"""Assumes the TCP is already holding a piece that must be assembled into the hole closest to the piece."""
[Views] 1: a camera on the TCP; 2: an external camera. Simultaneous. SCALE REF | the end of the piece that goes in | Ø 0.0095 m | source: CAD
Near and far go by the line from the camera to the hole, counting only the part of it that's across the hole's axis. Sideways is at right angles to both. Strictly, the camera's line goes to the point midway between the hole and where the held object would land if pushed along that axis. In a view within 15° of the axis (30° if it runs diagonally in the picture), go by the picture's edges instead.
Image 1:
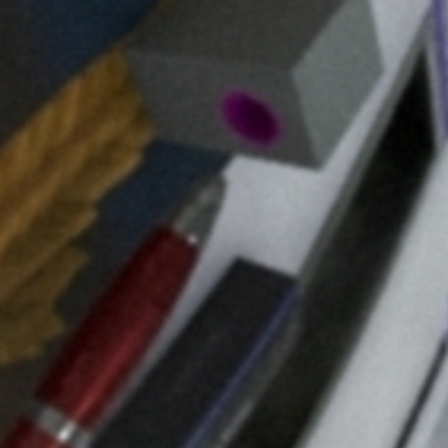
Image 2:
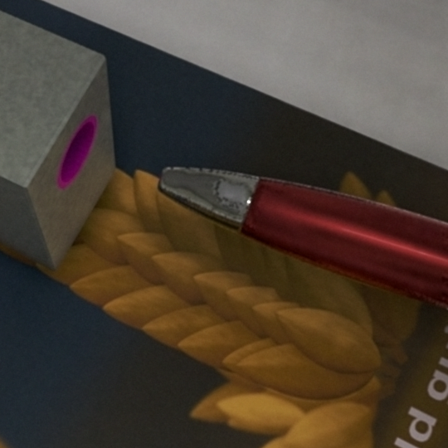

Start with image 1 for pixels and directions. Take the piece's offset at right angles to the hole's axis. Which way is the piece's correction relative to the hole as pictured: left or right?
Left
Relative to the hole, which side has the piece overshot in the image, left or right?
Right
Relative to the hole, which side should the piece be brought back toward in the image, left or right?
Left
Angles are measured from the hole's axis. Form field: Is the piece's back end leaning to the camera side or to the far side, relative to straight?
The back end leans 8° to the far side.
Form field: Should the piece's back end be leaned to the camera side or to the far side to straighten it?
The back end should be leaned 8° to the camera side.
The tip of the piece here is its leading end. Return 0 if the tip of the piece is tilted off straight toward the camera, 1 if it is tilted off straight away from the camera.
0
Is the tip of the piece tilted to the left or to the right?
The tip is tilted to the left.
